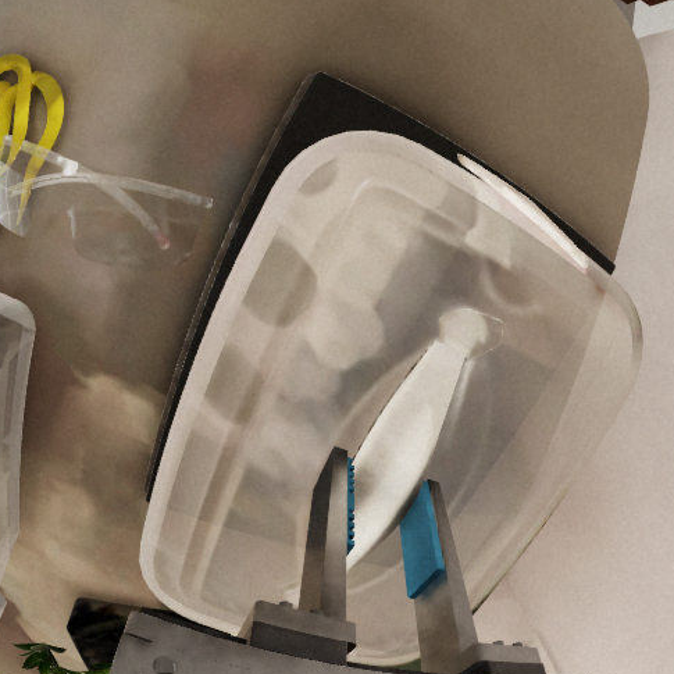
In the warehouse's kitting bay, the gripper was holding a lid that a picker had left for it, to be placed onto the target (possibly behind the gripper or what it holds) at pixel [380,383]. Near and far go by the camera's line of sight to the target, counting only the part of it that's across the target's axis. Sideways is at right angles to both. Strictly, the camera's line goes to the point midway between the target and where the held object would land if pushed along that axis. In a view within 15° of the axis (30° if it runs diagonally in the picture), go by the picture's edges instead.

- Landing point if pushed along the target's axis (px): [361, 408]
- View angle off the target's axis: 27 deg
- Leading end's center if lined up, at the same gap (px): [408, 440]
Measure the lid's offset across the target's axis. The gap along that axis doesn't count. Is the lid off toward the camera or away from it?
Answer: away
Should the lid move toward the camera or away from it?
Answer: toward
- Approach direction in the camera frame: [-0.18, -0.45, 0.87]
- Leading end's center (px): [383, 470]
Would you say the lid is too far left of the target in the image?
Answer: Yes
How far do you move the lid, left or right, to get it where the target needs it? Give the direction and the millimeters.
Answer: 15.3 mm right
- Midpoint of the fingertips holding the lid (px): [377, 485]
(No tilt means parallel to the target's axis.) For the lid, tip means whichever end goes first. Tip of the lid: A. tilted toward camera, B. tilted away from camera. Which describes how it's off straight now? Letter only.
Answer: B
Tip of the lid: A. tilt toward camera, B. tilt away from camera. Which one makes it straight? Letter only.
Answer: A
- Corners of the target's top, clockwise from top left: [318, 69], [618, 266], [415, 574], [144, 503]
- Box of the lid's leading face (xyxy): [129, 96, 659, 666]
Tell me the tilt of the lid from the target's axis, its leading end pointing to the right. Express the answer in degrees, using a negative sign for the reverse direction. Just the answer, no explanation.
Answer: 1
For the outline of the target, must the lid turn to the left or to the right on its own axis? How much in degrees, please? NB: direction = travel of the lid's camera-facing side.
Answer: Left, 1 deg
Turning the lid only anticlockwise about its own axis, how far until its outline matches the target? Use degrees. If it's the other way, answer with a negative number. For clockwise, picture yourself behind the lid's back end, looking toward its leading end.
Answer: 1
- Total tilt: 7 deg
